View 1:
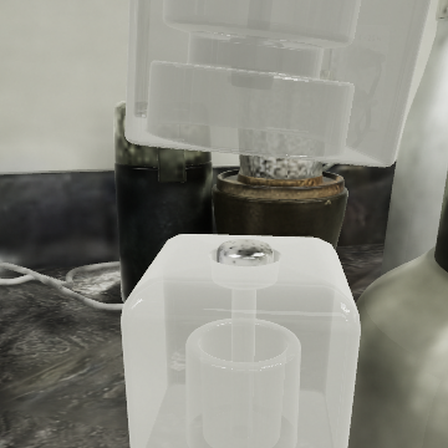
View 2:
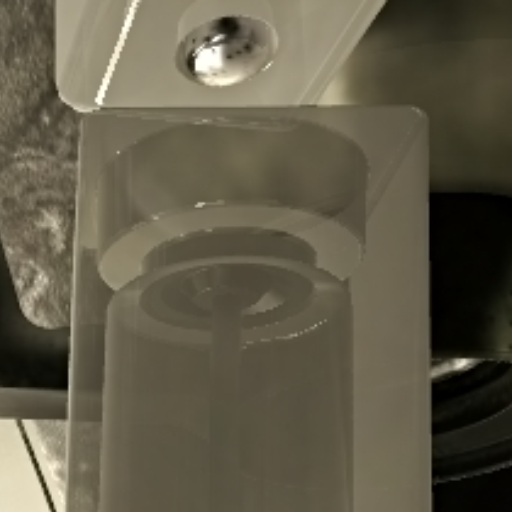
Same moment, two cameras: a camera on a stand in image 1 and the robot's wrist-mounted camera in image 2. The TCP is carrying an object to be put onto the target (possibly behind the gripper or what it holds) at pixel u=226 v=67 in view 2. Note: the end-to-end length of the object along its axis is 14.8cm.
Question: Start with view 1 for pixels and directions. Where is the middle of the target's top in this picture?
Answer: (245, 242)

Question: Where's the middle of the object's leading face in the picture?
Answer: (245, 139)

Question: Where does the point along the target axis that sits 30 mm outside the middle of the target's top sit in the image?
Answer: (248, 98)

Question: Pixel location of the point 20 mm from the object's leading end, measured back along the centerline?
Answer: (257, 31)

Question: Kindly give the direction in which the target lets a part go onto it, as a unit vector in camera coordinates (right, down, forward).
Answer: [0.00, 0.93, 0.38]

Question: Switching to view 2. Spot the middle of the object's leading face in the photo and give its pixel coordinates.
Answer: (228, 187)

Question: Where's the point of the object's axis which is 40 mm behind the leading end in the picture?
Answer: (224, 435)

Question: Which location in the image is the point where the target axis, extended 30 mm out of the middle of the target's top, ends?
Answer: (233, 234)

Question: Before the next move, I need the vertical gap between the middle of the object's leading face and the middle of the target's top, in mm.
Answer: 22.2 mm

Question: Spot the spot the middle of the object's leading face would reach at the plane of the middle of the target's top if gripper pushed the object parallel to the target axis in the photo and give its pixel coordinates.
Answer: (223, 65)

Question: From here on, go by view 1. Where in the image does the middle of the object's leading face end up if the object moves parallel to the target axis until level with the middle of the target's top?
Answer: (243, 243)

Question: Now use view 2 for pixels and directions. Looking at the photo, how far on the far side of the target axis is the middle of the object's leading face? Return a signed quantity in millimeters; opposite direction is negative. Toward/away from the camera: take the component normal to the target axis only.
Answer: -0.7

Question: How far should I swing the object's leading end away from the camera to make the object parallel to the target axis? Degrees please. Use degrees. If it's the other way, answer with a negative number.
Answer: 5

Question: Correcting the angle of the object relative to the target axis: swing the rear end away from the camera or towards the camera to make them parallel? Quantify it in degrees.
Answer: towards, 5°

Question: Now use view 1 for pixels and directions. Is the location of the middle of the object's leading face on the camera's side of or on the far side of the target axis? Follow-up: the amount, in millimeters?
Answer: camera's side, 0.7 mm

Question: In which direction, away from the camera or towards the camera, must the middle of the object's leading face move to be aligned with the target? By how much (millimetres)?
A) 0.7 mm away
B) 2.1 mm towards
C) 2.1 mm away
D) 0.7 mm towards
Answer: A
